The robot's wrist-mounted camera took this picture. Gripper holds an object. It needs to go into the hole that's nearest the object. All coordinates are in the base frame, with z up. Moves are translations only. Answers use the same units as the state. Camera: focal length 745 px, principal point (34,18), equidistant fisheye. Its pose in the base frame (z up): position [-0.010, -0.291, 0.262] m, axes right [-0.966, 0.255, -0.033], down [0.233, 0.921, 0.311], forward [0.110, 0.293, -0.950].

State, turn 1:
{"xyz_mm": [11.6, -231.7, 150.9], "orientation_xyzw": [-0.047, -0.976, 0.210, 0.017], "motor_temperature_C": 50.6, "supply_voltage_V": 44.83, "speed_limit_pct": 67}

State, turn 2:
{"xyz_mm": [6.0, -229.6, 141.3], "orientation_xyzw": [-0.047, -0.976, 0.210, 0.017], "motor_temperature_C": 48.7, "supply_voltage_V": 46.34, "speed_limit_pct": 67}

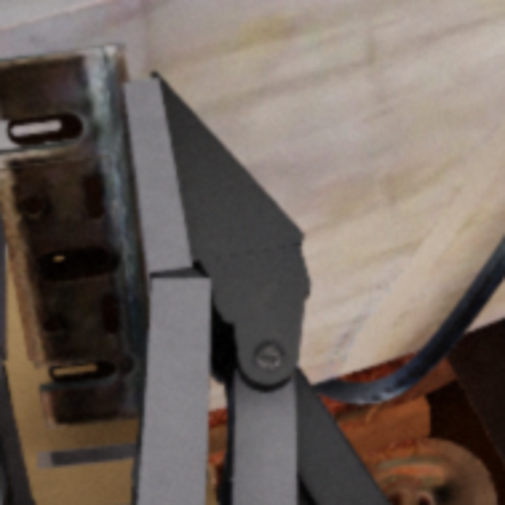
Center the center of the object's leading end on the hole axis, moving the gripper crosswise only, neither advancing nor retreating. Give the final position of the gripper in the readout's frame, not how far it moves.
[5.6, -229.6, 144.2]
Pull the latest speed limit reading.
67%
